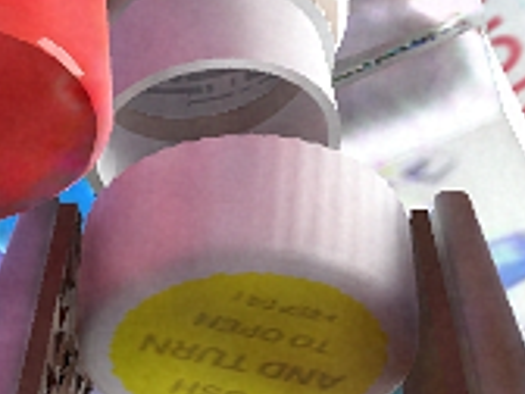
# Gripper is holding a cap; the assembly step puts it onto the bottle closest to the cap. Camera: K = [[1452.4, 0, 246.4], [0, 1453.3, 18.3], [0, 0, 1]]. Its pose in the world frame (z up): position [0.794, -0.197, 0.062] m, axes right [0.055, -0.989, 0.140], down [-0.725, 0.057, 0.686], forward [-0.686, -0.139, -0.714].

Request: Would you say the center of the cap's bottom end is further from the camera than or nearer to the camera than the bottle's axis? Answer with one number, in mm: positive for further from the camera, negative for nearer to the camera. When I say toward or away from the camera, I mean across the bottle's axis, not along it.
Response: 3
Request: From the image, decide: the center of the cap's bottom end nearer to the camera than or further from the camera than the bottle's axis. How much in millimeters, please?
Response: further, 3 mm
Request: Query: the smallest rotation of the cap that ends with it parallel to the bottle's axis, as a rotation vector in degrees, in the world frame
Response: [7, 0, 0]
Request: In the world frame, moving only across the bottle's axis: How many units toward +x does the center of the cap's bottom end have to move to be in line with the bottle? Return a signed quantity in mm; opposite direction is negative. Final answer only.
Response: 2
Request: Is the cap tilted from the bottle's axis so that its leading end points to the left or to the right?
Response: right
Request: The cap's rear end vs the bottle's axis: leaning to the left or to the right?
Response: left
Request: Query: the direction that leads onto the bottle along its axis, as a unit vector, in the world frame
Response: [0.00, 0.00, -1.00]
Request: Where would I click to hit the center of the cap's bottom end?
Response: (246, 243)
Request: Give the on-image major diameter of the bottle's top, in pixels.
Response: 261 px
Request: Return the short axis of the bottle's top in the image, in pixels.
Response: 169 px
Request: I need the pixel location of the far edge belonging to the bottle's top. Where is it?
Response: (227, 229)
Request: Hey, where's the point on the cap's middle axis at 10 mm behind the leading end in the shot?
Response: (248, 316)
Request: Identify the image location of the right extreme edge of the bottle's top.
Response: (342, 128)
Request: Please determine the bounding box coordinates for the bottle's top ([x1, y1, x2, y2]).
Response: [84, 59, 340, 231]
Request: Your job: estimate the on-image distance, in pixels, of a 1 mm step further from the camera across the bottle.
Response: 5.5
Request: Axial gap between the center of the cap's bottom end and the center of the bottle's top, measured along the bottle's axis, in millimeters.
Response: 12 mm
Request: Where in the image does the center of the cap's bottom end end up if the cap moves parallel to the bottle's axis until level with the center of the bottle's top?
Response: (232, 161)
